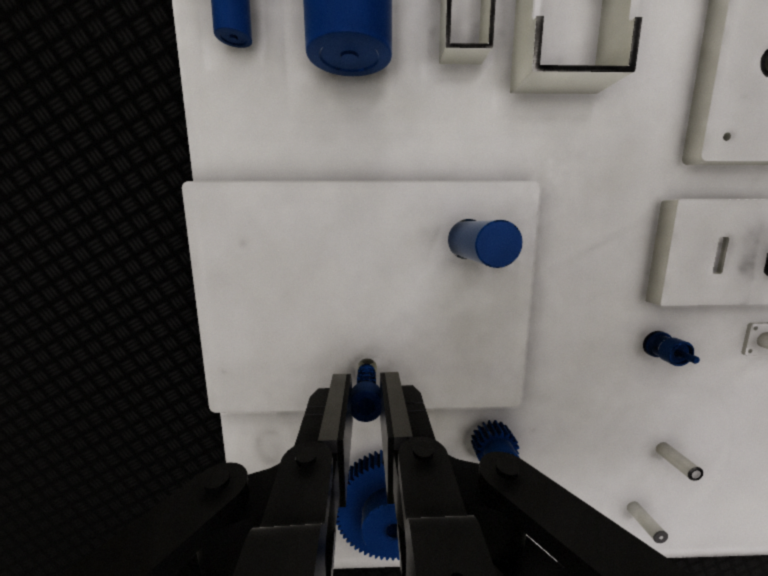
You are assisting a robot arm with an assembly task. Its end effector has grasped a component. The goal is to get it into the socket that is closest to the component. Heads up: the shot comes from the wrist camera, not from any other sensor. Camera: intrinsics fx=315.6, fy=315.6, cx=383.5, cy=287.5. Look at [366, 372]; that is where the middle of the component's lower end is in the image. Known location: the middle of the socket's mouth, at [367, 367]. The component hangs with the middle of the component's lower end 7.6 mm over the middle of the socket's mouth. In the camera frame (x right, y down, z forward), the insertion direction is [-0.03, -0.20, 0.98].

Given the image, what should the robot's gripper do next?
Move the component 2 mm to the far side. Then guide it straight in.
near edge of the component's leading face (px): [367, 363]
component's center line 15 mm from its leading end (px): [366, 389]
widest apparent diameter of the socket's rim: 19 px
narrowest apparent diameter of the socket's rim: 18 px
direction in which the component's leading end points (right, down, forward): [-0.05, -0.19, 0.98]
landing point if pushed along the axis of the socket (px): [367, 364]
